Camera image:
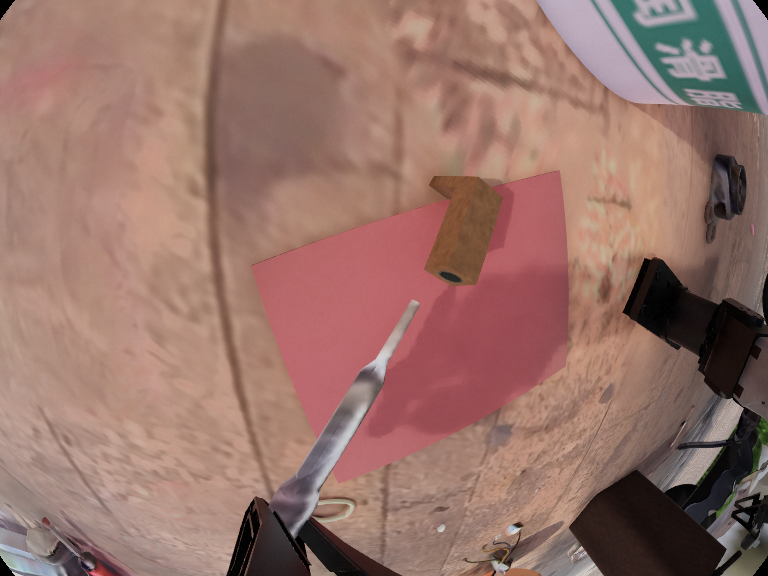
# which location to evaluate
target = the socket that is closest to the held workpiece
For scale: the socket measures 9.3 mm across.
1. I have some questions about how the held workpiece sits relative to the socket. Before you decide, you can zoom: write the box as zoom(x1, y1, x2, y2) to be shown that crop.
zoom(340, 230, 480, 370)
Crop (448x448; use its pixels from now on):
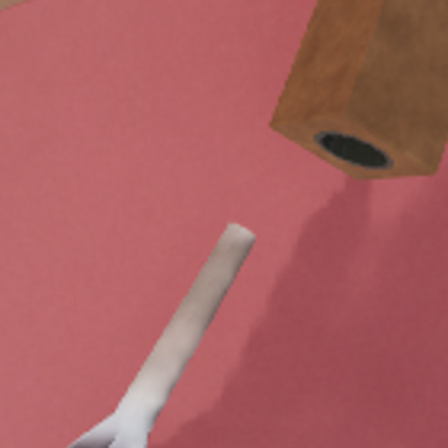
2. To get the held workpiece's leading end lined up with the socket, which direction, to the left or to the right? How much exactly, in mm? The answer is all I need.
9.7 mm right
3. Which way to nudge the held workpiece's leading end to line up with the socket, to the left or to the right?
right
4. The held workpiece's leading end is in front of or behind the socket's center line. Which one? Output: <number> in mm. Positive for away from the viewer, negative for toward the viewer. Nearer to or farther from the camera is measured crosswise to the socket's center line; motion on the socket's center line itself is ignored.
-0.6
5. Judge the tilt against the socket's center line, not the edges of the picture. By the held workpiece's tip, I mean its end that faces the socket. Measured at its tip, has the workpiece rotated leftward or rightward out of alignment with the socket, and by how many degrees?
Rightward, 8°
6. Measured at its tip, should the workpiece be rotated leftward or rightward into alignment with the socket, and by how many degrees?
Leftward, 8°
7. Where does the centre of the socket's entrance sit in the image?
[353, 151]
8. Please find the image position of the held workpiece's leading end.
[243, 230]
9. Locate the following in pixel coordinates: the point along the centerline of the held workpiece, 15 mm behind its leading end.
[184, 332]
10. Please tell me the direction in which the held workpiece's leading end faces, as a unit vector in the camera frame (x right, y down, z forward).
[0.50, -0.84, 0.19]
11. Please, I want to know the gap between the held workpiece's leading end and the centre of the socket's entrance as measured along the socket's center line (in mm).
15.4
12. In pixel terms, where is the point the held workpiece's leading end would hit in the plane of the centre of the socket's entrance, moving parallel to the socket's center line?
[285, 123]
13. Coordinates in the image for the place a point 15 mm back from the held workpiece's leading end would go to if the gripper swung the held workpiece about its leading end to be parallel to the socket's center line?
[199, 340]
